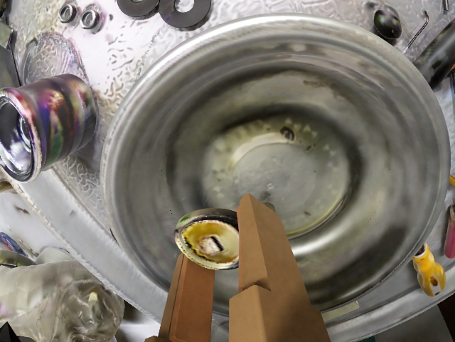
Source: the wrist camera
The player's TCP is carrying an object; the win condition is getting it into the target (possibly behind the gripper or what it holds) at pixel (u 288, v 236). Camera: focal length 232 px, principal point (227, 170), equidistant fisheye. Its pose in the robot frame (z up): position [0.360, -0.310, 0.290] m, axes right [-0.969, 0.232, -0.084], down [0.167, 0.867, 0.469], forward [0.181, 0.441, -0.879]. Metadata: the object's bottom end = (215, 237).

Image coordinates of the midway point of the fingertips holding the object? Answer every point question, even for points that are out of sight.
(223, 239)
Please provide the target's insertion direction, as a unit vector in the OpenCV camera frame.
[0.08, -0.47, 0.88]
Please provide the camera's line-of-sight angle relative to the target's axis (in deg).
45°
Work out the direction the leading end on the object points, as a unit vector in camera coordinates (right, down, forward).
[0.01, -0.47, 0.88]
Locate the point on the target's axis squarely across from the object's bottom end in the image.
(290, 244)
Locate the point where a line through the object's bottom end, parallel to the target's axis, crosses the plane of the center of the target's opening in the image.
(217, 229)
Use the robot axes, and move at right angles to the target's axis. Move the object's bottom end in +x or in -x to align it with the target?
-x
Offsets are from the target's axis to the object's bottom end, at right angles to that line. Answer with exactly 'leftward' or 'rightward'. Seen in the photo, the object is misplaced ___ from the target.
leftward
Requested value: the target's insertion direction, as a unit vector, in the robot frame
[0.00, 0.00, -1.00]
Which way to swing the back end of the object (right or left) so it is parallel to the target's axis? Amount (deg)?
left, 4°
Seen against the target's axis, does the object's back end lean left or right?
right
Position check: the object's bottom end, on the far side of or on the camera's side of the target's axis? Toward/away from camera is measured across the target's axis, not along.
camera's side
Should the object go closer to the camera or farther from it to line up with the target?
Farther
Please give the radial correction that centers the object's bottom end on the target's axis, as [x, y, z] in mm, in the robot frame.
[-24.7, 8.0, 0.0]
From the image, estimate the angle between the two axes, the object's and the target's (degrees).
4°
